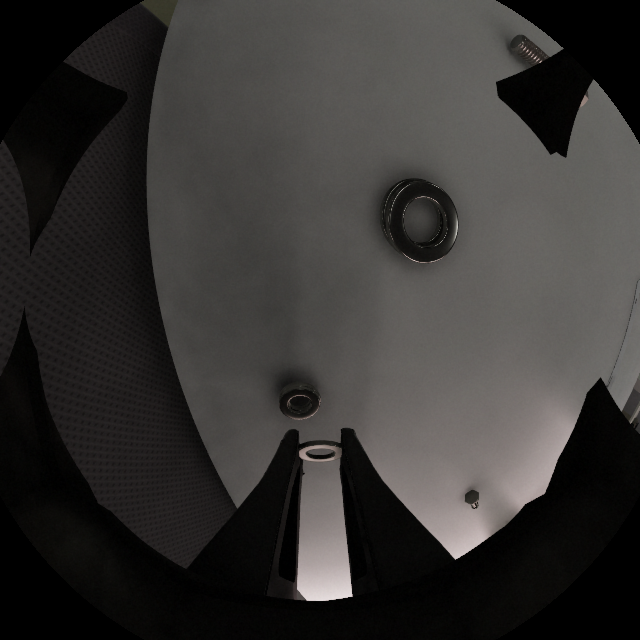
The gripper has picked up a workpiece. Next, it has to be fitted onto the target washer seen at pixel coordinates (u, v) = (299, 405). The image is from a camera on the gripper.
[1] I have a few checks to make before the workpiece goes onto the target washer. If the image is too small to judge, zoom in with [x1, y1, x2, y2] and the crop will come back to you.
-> [250, 370, 380, 500]
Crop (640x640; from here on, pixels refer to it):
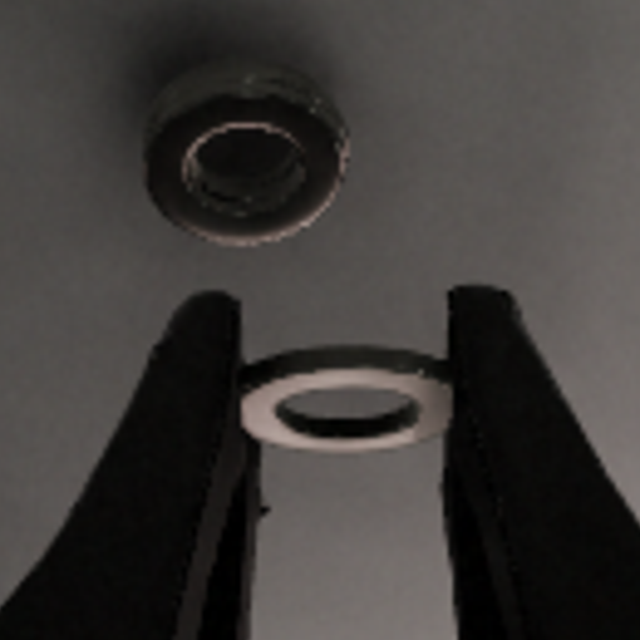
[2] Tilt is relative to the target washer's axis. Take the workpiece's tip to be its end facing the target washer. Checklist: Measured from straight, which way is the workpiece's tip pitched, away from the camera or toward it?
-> The tip is pitched 17.2° toward the camera.
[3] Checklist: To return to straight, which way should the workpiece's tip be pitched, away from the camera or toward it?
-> The tip should be pitched 17.2° away from the camera.
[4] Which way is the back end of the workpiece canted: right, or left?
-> It's canted left.
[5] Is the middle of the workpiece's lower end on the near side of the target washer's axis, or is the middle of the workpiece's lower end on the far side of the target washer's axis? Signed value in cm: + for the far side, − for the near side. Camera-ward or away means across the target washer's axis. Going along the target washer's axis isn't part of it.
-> 0.2
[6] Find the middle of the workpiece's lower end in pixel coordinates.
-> [346, 394]
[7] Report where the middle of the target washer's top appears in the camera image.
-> [244, 173]
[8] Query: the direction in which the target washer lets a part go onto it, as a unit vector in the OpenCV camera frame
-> [-0.13, -0.34, 0.93]
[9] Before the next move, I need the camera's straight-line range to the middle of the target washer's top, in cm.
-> 12.1 cm
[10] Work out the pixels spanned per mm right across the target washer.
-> 10.4
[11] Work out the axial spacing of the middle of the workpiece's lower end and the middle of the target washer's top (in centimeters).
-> 2.7
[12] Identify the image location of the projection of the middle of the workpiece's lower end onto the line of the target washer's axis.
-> [266, 386]
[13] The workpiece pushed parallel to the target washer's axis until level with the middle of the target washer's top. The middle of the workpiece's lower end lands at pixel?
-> [309, 183]
